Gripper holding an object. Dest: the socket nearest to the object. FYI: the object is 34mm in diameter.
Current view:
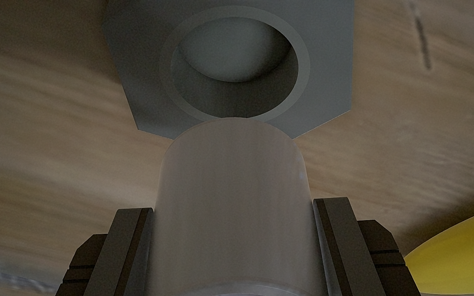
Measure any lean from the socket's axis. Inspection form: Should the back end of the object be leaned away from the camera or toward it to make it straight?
The back end should be leaned 6.7° away from the camera.
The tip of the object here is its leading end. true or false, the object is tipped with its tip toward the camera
false
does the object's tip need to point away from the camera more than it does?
no
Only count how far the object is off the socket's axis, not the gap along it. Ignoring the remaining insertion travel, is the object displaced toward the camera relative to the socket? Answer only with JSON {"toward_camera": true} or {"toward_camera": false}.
{"toward_camera": false}
